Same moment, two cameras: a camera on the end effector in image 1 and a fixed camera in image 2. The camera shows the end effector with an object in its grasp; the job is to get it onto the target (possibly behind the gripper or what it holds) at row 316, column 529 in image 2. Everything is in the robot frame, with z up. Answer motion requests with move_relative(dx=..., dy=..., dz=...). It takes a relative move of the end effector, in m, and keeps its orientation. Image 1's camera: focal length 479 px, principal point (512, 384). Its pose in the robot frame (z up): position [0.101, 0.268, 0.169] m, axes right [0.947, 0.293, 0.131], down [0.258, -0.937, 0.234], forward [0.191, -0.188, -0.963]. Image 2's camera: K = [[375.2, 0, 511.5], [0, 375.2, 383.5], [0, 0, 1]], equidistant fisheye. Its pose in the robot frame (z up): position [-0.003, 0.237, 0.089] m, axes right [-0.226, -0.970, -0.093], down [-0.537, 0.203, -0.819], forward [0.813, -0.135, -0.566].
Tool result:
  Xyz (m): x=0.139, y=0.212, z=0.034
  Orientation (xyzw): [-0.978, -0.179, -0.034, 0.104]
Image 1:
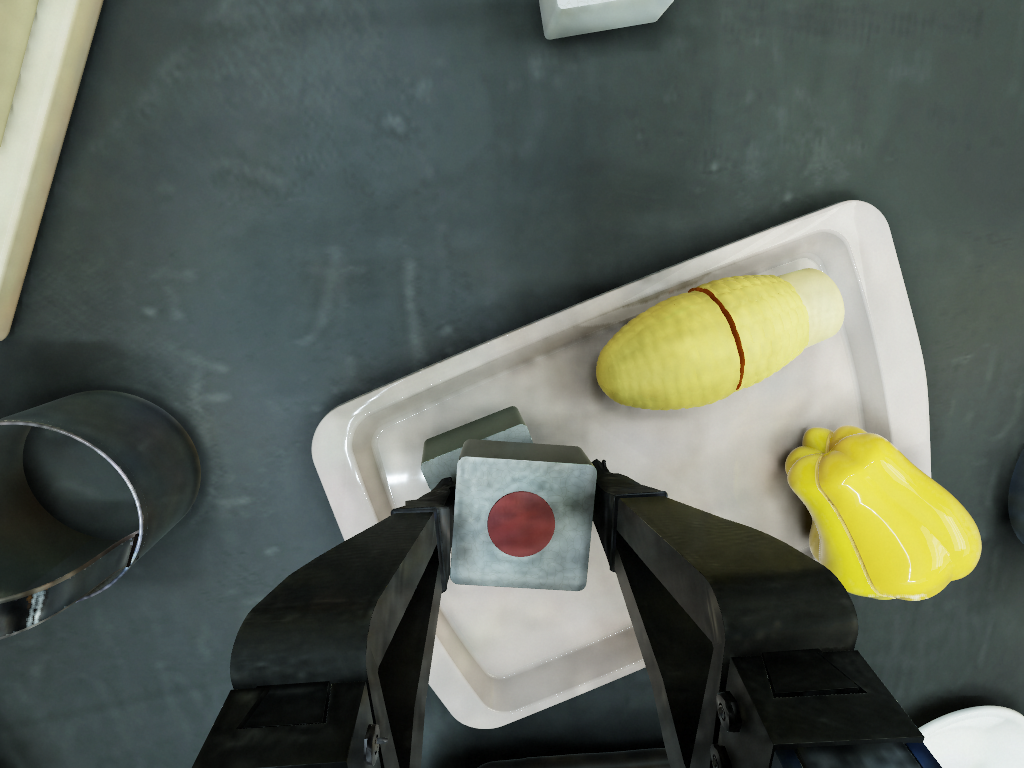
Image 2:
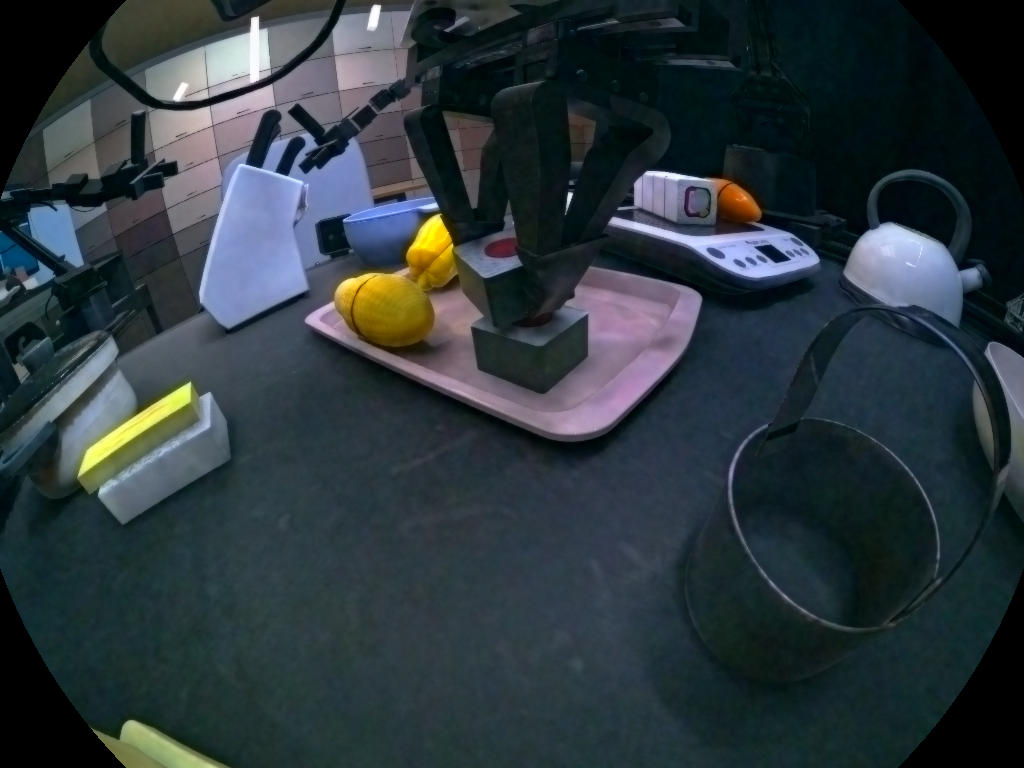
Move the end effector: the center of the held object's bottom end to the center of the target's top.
move_relative(dx=-0.007, dy=-0.003, dz=-0.008)
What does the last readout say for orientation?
[-0.978, -0.179, -0.034, 0.104]
